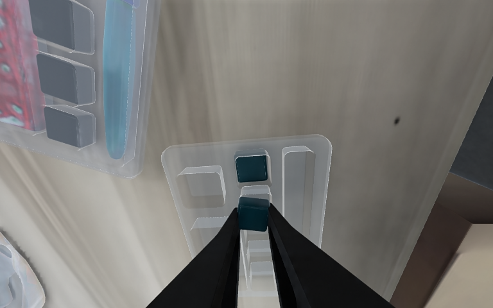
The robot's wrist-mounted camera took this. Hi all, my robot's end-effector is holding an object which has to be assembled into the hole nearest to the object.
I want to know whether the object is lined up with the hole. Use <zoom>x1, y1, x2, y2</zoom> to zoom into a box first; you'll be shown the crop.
<zoom>180, 170, 280, 270</zoom>
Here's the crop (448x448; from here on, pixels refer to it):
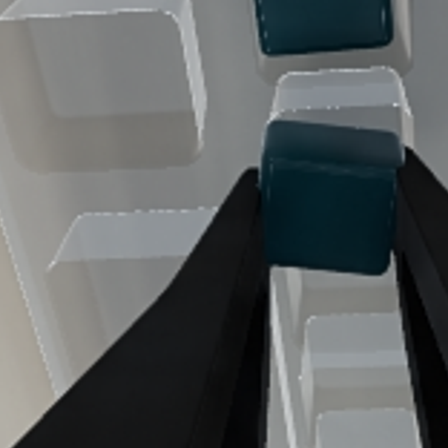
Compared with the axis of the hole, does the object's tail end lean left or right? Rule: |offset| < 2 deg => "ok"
ok
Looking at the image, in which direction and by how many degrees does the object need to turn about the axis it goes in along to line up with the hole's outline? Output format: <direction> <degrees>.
counterclockwise 11
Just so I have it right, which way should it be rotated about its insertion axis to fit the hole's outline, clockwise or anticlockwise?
Anticlockwise
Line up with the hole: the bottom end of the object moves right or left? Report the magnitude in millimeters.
3 mm right
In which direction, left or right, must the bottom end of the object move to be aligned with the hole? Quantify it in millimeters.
3 mm right
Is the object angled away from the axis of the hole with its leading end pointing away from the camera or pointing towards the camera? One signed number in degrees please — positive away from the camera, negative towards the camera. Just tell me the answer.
+2
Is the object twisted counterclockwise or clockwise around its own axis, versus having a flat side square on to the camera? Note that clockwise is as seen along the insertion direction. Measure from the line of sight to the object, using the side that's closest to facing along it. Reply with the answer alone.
clockwise
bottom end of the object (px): (327, 174)
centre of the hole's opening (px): (343, 171)
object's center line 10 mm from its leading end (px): (327, 221)
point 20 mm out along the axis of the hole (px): (347, 279)
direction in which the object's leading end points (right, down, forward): [0.03, -0.34, 0.94]
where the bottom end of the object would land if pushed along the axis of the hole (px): (327, 171)
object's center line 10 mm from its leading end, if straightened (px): (327, 223)
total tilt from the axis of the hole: 2 deg
